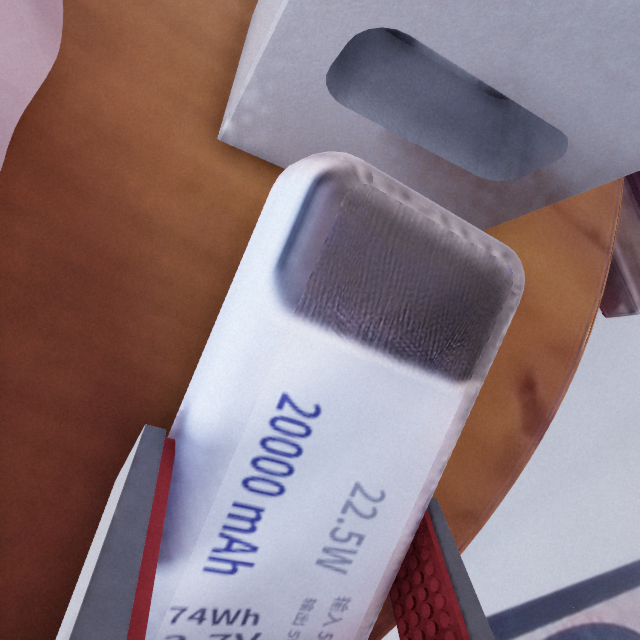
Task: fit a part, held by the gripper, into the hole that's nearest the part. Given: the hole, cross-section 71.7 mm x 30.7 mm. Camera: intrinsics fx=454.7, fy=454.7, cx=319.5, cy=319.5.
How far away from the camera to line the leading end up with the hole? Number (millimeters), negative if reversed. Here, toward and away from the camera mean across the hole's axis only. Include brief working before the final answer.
Leading end at (419, 204), hole at (449, 118)
Gap along the axis ≈ 29.8 mm
Pushed straight in, it lands at (436, 104)
Its miss has a component of 12.9 px towards the camera
Scale that way ≈ 2.52 px/mm
Offset = 12.9 / 2.52 = 5.1 mm
So: +5.1
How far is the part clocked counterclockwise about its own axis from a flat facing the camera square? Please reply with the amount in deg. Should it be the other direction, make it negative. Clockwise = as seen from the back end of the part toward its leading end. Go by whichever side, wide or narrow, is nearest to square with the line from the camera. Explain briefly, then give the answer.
Across its leading end, its midline runs from (324, 148) to (498, 249)
Square to the camera, that would run from (317, 163) to (527, 247)
So it's rolled about 29° clockwise
So: -29
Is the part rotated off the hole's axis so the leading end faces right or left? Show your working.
Leading end at (419, 204)
50 mm back along its center line: (342, 382)
If it were straight, that would be at (387, 397)
The difference has a component of 49.9 px left
At about 4.07 px/mm, that's 49.9 / 4.07 = 12.3 mm
Its back end leans asin(12.3 / 50) = 14° that way, so its leading end points right
So: right
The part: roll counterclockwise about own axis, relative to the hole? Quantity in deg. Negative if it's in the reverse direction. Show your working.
Across its leading end, its midline runs from (324, 148) to (498, 249)
Matched to the hole, that would run from (323, 149) to (499, 250)
So it's rolled about 1° clockwise
So: -1
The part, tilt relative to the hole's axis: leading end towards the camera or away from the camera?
towards
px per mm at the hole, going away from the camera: 2.4
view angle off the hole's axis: 52 deg
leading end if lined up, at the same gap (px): (434, 215)
